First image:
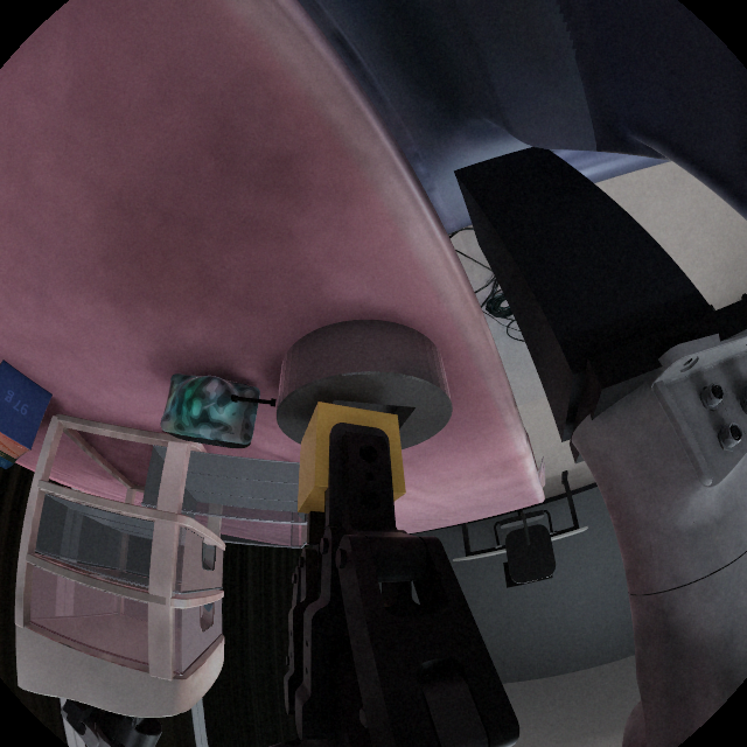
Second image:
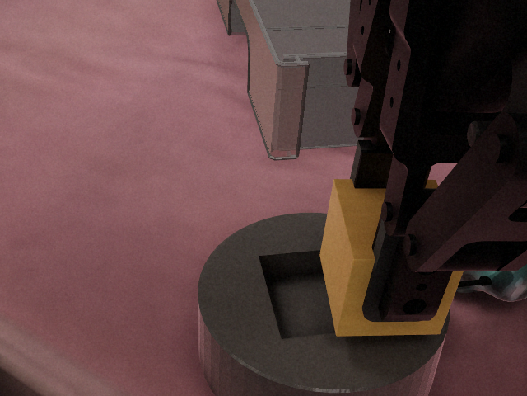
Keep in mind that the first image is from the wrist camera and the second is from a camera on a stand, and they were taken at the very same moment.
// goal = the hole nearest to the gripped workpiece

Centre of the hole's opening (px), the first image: (365, 424)
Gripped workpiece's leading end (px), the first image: (346, 429)
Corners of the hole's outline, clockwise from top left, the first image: (333, 399), (416, 407), (389, 442), (320, 437)
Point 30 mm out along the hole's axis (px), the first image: (368, 483)
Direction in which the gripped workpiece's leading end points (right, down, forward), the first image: [-0.05, -0.77, 0.64]
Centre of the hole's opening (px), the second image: (323, 289)
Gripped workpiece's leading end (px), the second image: (377, 293)
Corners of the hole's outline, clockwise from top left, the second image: (258, 255), (359, 246), (394, 325), (281, 339)
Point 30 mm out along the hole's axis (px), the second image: (332, 221)
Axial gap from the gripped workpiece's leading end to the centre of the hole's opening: 11.2 mm
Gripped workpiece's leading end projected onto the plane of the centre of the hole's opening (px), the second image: (372, 317)
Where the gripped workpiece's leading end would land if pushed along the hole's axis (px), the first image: (345, 406)
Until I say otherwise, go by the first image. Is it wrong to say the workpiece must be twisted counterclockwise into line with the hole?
No
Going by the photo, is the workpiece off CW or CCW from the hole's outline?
It's off 6° CW.
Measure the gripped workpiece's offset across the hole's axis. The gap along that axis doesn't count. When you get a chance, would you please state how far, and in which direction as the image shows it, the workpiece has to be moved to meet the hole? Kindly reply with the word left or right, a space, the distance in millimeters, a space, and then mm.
right 8.6 mm
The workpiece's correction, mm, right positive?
8.6 mm
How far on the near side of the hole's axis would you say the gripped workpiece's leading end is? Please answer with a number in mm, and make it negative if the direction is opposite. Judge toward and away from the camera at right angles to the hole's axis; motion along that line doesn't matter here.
+17.8
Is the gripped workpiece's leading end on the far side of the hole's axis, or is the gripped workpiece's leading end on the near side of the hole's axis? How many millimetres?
Near side, 17.8 mm
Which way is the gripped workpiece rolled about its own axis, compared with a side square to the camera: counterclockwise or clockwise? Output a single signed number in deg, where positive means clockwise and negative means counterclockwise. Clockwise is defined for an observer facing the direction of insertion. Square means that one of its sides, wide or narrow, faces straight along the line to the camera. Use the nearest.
+18
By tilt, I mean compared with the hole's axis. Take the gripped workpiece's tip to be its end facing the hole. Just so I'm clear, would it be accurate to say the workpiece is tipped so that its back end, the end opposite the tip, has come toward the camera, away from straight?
Yes
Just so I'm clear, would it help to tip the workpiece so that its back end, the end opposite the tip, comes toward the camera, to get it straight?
No
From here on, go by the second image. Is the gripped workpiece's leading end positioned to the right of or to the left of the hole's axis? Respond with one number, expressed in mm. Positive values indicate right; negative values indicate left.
+17.6
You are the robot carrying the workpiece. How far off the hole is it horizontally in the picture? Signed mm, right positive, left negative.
+17.6 mm
